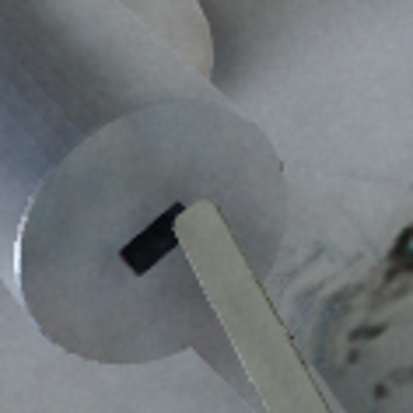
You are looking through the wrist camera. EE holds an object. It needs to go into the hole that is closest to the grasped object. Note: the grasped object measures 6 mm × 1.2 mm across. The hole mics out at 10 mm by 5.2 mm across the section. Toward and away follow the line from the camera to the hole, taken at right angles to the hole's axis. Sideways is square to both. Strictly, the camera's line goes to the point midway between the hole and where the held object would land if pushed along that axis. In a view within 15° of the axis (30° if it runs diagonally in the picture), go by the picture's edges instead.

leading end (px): (190, 209)
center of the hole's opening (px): (158, 239)
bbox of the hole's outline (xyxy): [116, 199, 199, 278]
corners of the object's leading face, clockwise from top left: (168, 220), (208, 192), (212, 197), (173, 225)
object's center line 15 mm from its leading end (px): (239, 299)
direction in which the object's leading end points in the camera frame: [-0.39, -0.74, 0.55]
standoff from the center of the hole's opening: 2.7 mm
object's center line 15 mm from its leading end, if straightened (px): (247, 269)
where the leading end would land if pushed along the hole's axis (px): (180, 198)
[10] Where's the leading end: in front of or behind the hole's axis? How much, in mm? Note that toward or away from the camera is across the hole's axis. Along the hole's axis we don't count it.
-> 2.3 mm in front
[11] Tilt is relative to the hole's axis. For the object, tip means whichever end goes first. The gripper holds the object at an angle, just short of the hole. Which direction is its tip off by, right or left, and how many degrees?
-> Right, 11 degrees
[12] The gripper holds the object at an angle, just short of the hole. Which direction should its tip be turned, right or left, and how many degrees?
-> Left, 11 degrees
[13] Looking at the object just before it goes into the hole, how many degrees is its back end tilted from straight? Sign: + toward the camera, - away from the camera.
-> -12°
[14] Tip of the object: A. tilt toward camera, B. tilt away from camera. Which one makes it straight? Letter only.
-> B
